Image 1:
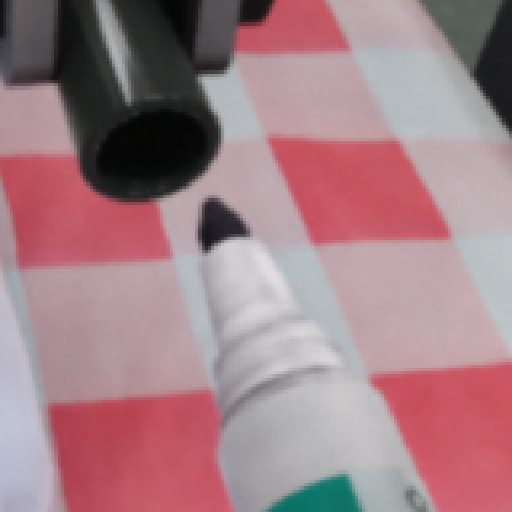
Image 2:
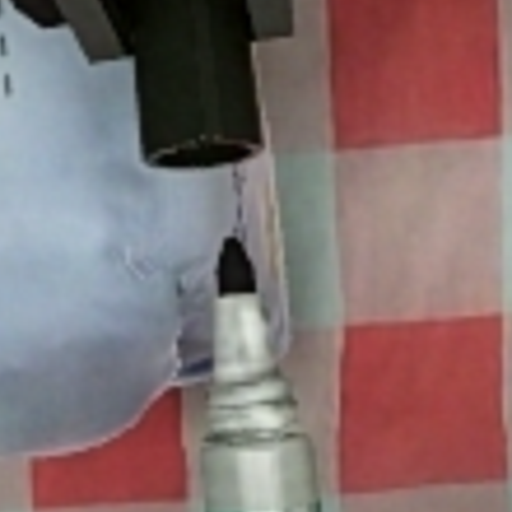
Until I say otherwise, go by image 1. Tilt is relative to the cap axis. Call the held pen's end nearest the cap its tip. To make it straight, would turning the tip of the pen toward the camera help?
No

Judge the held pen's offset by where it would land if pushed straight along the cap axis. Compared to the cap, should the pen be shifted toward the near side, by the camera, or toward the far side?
Toward the far side, 1.9 mm.

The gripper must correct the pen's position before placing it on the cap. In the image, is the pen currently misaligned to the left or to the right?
To the right
